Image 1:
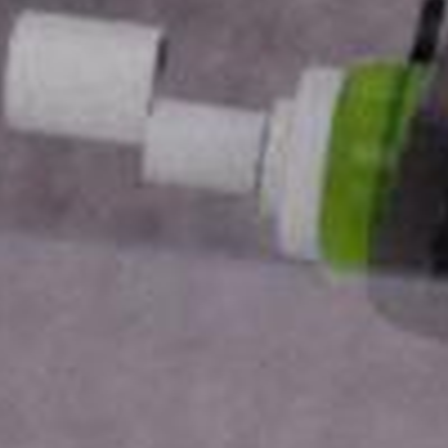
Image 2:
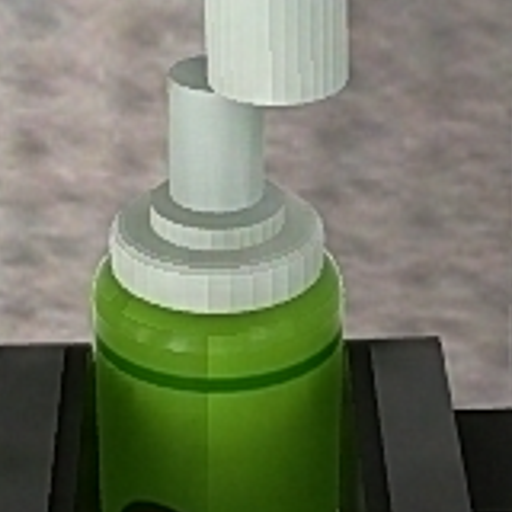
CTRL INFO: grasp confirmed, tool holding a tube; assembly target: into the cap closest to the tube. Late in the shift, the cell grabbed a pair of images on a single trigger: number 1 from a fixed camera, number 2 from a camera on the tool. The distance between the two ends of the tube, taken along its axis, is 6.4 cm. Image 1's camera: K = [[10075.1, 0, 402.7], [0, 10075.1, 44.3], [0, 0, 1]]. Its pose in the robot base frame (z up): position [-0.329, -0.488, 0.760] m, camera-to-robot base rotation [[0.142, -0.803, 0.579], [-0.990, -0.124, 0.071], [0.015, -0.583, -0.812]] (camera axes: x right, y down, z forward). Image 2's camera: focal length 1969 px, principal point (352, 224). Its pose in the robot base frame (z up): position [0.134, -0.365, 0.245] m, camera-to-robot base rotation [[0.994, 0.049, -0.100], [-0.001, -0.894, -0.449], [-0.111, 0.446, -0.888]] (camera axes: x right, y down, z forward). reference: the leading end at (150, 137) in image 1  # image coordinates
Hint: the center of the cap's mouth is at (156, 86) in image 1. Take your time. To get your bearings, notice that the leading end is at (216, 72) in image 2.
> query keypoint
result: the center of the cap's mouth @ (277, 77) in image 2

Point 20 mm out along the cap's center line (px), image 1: (413, 118)
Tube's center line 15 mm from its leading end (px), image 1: (342, 166)
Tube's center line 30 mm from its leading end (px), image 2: (220, 450)
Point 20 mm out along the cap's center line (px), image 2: (283, 341)
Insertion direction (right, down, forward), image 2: [-0.01, -0.89, -0.45]
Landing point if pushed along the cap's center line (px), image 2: (216, 69)
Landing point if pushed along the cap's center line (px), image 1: (148, 137)
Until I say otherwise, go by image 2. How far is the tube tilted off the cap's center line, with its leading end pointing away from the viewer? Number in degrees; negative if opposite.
-1
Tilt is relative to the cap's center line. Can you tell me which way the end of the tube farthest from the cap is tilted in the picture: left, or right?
Left
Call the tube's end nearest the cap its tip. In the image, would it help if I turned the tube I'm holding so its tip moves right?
No
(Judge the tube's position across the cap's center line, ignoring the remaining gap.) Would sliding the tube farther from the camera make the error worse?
Yes
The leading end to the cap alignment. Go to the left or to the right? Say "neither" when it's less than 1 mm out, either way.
Right
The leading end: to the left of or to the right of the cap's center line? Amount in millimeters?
Left, 4 mm
